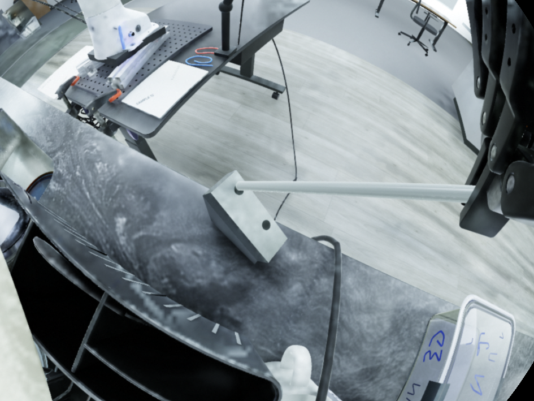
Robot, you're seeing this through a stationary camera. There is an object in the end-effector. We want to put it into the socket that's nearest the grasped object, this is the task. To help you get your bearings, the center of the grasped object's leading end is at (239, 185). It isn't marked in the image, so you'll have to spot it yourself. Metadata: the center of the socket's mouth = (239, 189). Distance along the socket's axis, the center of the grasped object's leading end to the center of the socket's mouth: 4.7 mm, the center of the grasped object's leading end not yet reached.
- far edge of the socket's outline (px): (243, 188)
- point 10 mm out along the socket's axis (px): (244, 187)
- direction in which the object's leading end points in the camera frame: [-0.64, -0.05, 0.77]
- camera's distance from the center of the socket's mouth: 19.5 cm
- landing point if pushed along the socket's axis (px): (236, 186)
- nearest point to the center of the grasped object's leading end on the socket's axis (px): (241, 188)
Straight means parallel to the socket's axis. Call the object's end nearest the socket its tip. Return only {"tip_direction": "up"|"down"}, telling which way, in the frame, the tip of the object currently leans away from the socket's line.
{"tip_direction": "up"}
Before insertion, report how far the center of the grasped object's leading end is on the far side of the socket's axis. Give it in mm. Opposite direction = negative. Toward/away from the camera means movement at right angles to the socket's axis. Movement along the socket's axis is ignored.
-1.3
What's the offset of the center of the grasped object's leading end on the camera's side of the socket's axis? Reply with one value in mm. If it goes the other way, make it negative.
1.3
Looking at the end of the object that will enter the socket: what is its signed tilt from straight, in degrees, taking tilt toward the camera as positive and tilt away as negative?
5°
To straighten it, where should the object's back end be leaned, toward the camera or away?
It should be leaned toward the camera.
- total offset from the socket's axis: 3.3 mm
